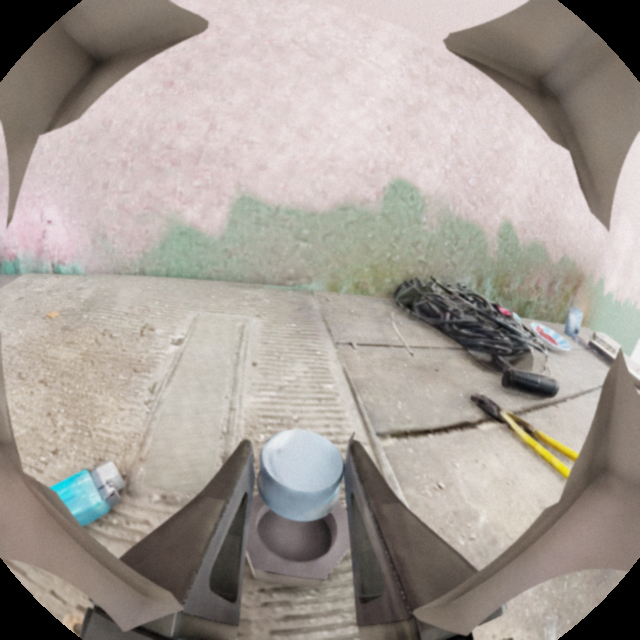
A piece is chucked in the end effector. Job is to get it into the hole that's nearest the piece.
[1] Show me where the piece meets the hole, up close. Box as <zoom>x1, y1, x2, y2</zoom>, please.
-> <zoom>180, 440, 380, 640</zoom>
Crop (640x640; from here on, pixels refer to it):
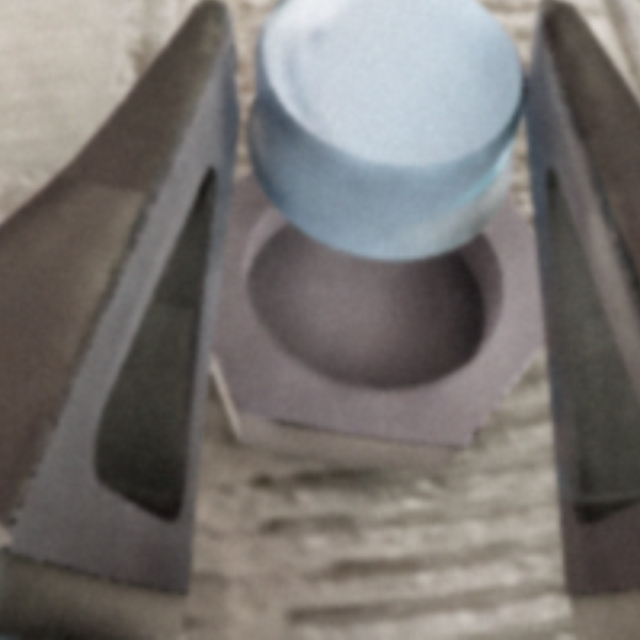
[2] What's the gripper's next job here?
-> Move the piece 4.1 mm right and 10.4 mm toward the camera. Then push it straight in.
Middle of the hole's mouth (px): [375, 276]
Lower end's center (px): [379, 147]
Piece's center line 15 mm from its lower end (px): [397, 84]
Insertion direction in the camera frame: [-0.17, 0.89, 0.42]
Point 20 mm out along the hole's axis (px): [393, 220]
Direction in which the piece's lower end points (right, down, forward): [-0.19, 0.90, 0.40]
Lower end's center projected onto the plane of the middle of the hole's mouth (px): [364, 208]
